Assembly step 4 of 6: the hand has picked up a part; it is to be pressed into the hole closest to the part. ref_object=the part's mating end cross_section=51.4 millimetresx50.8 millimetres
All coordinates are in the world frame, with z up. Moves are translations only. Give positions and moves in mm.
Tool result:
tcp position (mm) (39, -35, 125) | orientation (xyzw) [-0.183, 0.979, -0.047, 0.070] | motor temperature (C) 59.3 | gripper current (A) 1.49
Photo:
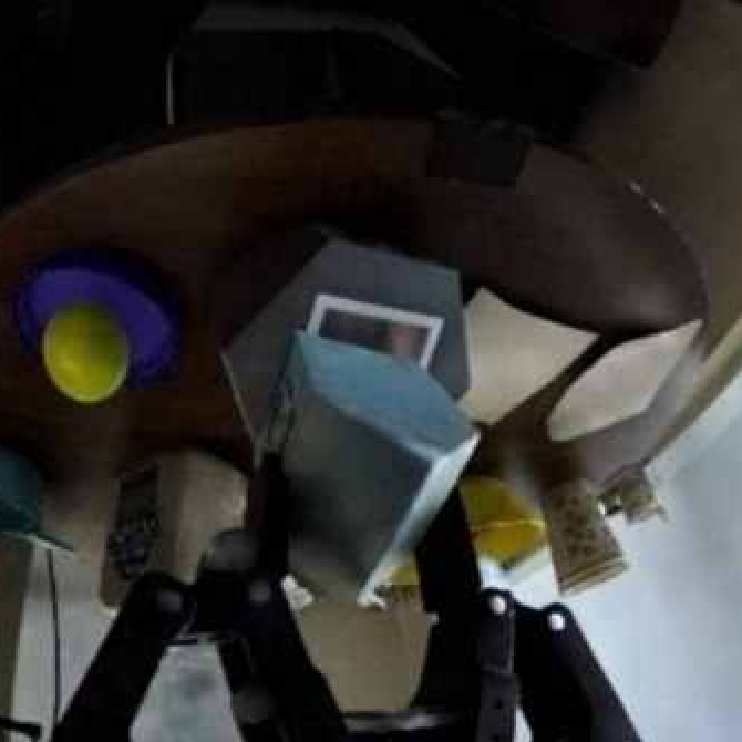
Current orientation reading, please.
[-0.183, 0.979, -0.047, 0.070]

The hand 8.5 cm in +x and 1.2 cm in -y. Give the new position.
(124, -47, 125)
